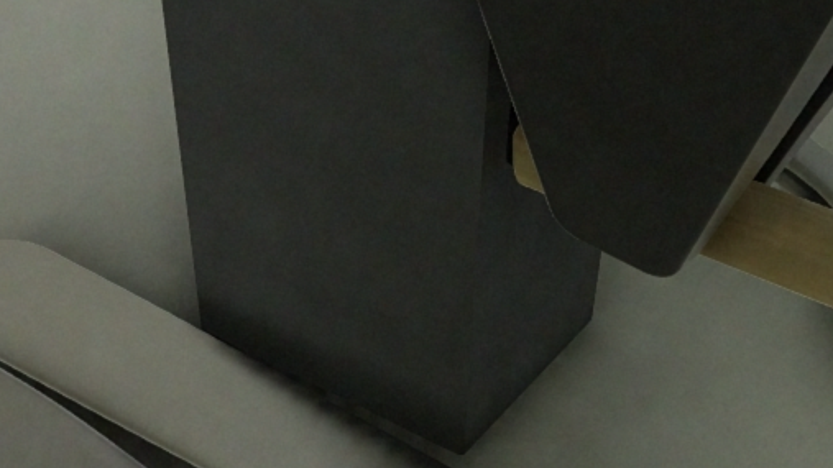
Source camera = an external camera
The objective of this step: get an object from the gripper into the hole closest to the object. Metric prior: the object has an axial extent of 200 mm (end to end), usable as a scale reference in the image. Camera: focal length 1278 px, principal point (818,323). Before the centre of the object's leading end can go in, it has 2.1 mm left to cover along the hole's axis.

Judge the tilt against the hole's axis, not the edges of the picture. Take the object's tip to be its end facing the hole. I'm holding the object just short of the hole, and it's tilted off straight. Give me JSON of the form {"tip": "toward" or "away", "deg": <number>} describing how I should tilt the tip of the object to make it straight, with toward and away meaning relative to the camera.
{"tip": "toward", "deg": 7.4}

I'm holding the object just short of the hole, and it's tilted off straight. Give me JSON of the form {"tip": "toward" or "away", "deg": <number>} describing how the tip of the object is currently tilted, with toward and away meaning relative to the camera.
{"tip": "away", "deg": 7.4}

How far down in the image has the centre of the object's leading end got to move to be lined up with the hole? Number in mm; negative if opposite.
-2.3

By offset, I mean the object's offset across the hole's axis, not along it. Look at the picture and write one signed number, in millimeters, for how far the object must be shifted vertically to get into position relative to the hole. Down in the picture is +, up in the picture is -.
-2.3 mm

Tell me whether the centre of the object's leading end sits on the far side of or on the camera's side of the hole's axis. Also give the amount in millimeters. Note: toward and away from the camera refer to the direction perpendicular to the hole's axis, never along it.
camera's side, 3.2 mm

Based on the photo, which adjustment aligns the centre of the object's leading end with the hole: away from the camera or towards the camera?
away

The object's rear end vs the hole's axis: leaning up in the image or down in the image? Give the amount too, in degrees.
up, 2.6°
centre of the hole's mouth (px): (533,113)
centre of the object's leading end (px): (530,142)
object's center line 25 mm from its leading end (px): (802,246)
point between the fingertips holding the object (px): (660,230)
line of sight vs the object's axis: 58.7°
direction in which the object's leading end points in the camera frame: [-0.89, -0.36, 0.29]
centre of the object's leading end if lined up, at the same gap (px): (556,123)
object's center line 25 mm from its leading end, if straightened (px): (806,264)
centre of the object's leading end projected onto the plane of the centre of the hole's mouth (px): (507,132)
